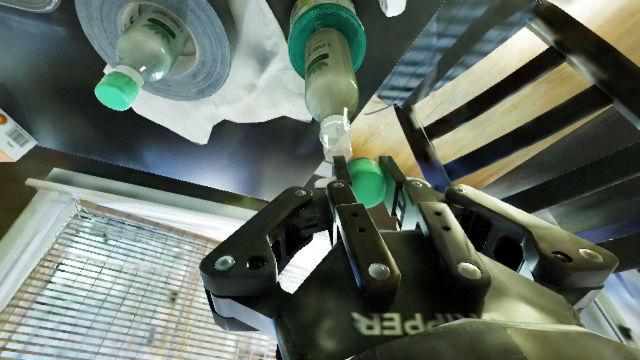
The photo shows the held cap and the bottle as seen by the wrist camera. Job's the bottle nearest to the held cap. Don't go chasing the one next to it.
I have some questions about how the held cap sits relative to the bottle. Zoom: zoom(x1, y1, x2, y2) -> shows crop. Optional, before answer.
zoom(320, 100, 430, 210)
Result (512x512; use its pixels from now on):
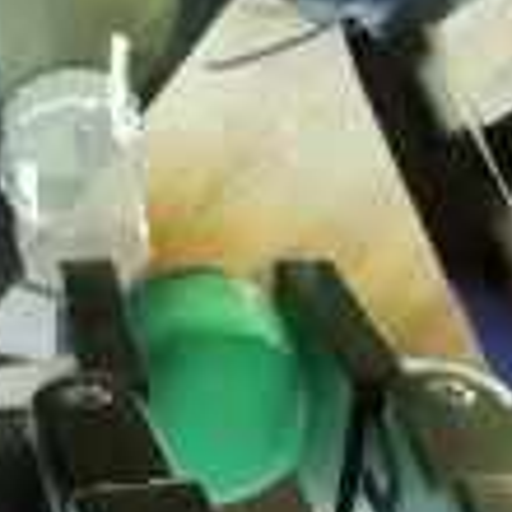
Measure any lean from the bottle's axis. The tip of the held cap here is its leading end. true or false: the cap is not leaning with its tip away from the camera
false
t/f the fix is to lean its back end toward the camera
false
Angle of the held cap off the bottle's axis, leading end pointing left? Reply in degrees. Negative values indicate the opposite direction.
3
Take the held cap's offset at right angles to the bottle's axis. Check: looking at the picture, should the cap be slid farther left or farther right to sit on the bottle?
Farther left
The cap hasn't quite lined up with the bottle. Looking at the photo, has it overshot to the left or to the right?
It has overshot to the right.
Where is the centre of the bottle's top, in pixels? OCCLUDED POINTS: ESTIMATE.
[86, 252]
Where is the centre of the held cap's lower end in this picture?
[189, 347]
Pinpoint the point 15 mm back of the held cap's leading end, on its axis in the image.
[207, 402]
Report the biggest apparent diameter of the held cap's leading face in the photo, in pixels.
183
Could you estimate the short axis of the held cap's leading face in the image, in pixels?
156
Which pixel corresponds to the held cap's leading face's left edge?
[100, 362]
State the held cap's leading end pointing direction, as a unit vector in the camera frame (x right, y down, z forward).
[-0.02, -0.49, 0.87]
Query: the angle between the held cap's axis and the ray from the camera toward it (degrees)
30
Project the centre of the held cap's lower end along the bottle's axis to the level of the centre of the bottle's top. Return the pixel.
[169, 232]
